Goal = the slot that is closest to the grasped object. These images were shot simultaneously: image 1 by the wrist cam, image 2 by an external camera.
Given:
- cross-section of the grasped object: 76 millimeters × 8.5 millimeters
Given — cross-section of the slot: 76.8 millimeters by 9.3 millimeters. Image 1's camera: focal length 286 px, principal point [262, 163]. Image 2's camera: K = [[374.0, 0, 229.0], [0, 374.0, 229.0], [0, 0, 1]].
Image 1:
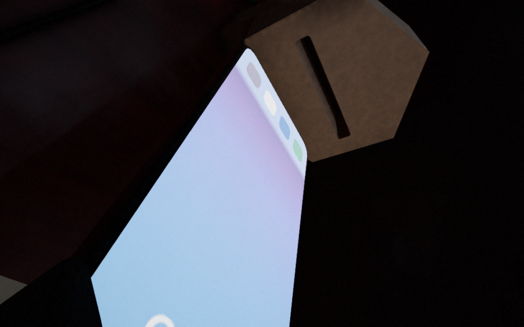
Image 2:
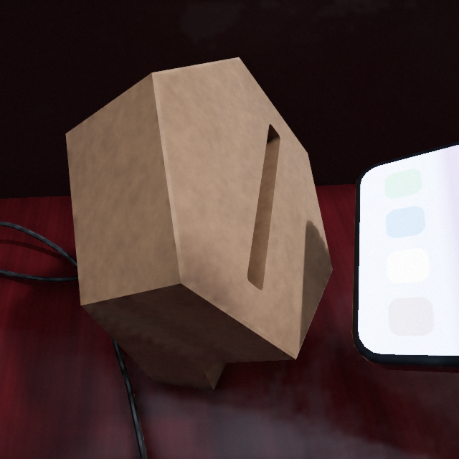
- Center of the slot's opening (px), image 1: [325, 93]
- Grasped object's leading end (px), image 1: [275, 103]
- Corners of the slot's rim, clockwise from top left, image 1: [294, 42], [309, 34], [351, 135], [338, 139]
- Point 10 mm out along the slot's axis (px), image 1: [326, 101]
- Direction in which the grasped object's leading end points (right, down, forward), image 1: [0.18, -0.63, 0.75]
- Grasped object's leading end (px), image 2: [356, 256]
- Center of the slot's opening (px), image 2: [266, 196]
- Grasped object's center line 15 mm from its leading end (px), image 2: [401, 250]
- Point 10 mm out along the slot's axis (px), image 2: [289, 188]
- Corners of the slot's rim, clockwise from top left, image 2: [269, 122], [280, 136], [262, 292], [246, 279]
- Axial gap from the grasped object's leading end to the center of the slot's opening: 25.1 mm
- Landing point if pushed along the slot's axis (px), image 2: [293, 268]
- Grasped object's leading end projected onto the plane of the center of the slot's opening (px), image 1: [279, 83]
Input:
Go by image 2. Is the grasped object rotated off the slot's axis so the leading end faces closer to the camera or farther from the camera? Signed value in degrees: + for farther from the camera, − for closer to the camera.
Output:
1
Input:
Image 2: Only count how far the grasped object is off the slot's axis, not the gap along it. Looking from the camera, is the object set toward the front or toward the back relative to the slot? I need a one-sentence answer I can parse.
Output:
It is set toward the back.
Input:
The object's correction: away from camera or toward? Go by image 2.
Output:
Toward the camera.
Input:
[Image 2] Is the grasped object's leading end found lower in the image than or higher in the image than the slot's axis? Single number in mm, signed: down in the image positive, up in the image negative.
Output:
30.0
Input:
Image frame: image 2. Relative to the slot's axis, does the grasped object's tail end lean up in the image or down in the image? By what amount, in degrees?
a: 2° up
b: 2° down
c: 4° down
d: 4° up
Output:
c
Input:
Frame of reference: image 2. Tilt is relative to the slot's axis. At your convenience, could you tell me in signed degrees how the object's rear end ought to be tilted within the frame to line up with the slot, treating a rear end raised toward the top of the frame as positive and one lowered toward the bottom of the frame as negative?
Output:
+4°
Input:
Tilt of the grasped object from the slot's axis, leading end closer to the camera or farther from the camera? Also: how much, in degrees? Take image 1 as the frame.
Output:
3° farther
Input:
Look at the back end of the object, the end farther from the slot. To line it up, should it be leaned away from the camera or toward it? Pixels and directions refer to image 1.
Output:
Away
